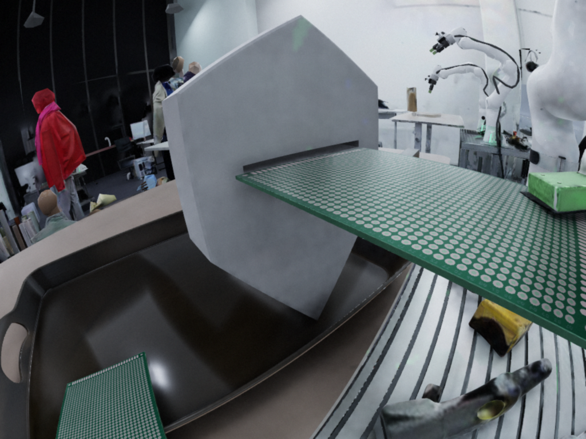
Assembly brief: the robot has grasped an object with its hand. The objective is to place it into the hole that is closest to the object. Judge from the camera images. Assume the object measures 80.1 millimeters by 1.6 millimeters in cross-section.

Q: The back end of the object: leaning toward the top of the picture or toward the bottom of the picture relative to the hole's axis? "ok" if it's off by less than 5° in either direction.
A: ok
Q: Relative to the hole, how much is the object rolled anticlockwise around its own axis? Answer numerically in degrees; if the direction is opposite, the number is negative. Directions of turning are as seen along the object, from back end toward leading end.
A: 0
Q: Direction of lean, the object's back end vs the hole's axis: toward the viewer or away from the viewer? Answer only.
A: toward
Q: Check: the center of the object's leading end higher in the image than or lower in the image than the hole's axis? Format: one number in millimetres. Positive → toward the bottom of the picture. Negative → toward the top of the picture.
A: 3
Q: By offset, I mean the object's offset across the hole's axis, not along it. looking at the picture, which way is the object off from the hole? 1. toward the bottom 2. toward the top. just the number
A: 1
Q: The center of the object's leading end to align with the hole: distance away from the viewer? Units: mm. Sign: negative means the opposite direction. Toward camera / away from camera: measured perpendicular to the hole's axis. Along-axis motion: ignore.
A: 8
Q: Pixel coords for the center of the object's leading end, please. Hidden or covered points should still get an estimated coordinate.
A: (310, 159)
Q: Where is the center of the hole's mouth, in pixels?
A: (311, 153)
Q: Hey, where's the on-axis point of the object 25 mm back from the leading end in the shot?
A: (347, 167)
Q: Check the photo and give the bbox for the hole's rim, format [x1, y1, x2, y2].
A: [242, 140, 358, 175]
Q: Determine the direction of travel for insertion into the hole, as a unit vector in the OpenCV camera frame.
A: [-0.63, -0.30, 0.72]
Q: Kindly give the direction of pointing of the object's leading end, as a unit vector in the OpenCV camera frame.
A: [-0.57, -0.31, 0.76]
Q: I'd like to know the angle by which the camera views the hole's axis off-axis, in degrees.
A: 43
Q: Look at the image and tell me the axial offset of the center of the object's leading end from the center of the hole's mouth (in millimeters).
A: 9
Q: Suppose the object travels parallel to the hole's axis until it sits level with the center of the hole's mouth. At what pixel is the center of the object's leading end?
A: (299, 157)
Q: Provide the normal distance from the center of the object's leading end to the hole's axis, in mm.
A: 9
